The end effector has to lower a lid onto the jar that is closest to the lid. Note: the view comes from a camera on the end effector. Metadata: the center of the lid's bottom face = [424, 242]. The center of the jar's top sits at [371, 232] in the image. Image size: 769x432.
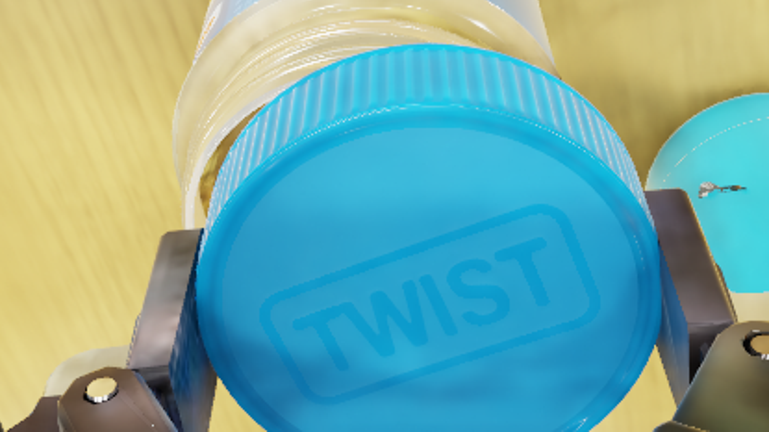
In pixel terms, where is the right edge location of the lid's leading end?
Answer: [644, 238]

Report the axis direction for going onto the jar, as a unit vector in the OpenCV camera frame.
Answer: [0.03, -0.56, 0.83]

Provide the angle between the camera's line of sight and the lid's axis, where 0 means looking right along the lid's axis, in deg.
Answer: 34 deg

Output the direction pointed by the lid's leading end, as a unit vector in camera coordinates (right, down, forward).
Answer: [0.03, -0.50, 0.87]

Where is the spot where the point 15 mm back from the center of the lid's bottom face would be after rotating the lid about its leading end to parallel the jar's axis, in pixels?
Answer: [427, 302]

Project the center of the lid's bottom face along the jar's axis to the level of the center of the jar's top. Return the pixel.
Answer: [423, 228]

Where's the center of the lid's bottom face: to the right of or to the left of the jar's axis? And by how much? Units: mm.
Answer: right, 8.8 mm

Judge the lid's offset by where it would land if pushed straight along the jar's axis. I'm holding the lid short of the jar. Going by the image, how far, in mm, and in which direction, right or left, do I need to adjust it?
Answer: 8.8 mm, left

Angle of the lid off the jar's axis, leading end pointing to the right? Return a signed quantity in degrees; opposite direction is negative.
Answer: 0

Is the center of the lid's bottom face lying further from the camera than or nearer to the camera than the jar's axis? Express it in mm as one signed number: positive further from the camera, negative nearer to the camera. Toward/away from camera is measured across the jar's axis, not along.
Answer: -0.7

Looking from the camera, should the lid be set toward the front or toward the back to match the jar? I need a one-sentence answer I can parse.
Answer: It should be set toward the back.

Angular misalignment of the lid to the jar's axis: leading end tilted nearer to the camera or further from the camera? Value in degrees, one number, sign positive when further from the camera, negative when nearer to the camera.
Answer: +4

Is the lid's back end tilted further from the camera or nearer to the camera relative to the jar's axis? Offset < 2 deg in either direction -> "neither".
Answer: nearer
